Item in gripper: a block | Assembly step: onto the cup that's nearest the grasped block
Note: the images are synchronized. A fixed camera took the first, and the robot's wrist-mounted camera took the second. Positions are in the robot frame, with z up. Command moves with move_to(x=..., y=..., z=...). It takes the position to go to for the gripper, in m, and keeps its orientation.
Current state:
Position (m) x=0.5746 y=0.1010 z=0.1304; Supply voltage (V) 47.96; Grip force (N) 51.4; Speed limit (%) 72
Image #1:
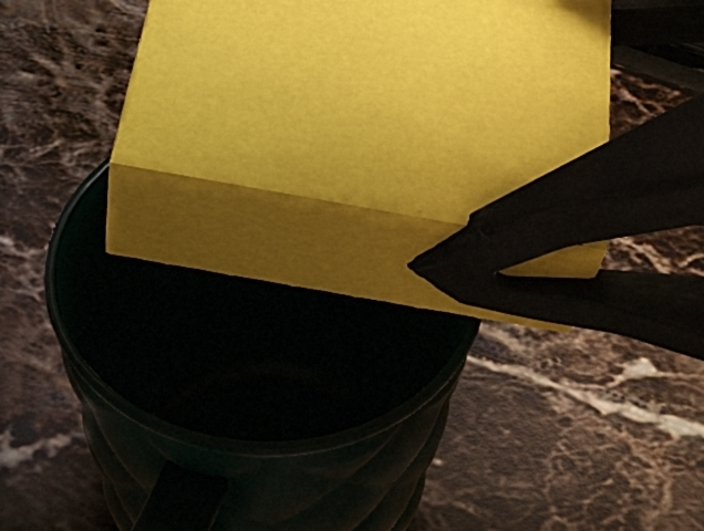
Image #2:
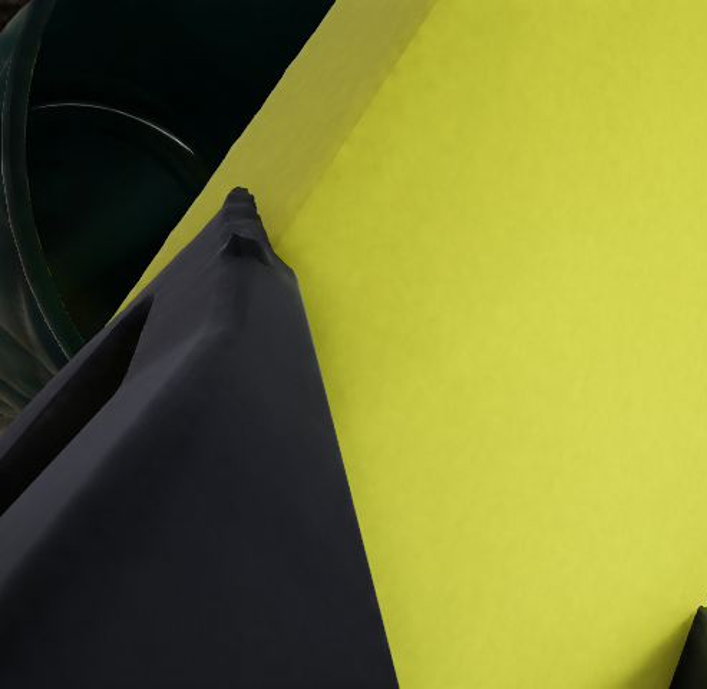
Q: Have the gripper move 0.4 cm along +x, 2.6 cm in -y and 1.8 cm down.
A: move_to(x=0.5786, y=0.0750, z=0.1124)
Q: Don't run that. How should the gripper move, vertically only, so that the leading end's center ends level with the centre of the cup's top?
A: move_to(x=0.5746, y=0.1010, z=0.1076)
